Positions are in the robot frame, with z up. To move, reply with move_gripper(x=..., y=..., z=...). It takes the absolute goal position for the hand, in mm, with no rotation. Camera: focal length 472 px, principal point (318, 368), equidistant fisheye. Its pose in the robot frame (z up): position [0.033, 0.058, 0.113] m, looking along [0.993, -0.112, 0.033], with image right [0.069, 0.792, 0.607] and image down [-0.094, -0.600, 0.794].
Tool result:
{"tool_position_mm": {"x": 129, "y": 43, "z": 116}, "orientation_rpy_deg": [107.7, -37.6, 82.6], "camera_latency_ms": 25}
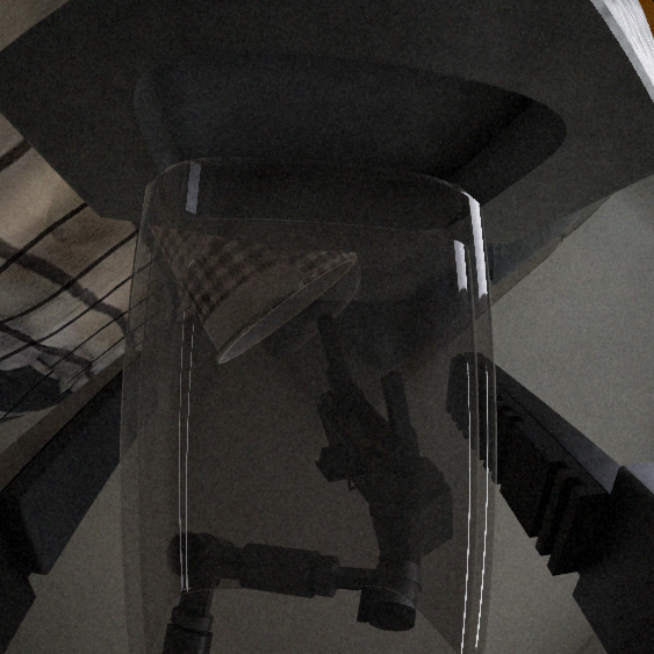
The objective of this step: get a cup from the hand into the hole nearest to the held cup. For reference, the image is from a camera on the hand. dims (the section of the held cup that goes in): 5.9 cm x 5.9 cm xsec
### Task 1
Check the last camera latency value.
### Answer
25 ms
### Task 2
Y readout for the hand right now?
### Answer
43 mm
